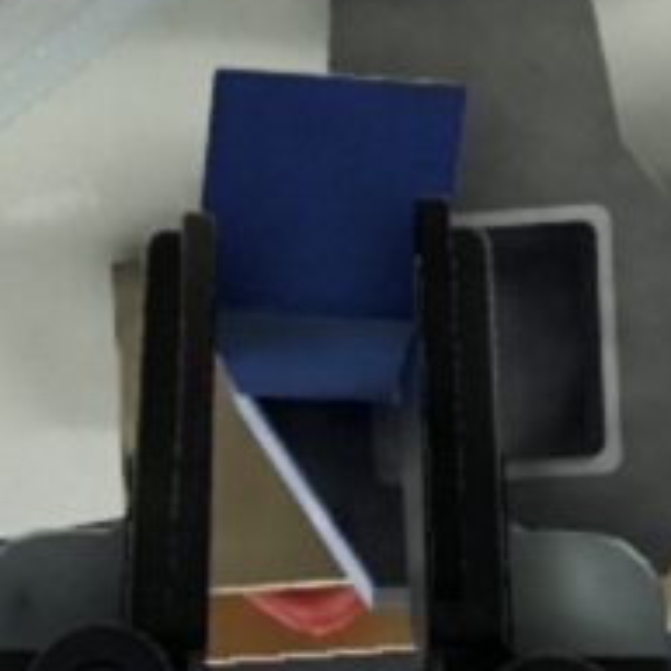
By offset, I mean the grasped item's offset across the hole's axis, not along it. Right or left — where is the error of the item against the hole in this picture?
Left

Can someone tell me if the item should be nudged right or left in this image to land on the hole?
It should be nudged right.

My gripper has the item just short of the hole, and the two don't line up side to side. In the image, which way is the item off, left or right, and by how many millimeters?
Left, 18 mm

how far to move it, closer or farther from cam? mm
closer, 2 mm

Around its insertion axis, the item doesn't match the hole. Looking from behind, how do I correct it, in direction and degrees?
Counter-clockwise by 6°

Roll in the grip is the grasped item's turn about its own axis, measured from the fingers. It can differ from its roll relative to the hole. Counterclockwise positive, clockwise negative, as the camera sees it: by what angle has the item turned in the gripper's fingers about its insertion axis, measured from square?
-2°

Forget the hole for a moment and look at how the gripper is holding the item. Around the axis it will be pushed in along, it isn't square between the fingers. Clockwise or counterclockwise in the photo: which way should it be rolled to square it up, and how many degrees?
counterclockwise, 2 degrees
